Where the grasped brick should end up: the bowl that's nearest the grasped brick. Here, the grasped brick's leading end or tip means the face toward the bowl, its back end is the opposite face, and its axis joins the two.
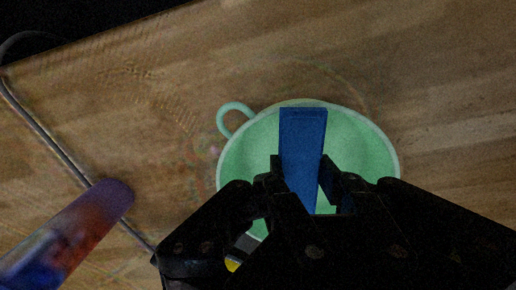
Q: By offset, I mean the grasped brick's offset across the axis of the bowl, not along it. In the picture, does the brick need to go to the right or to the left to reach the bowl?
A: It needs to go to the right.

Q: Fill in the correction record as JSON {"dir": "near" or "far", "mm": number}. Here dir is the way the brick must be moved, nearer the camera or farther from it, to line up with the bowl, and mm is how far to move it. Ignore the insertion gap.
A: {"dir": "far", "mm": 28}

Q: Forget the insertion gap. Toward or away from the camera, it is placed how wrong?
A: Too much toward the camera

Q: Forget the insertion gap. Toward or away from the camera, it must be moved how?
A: Away from the camera
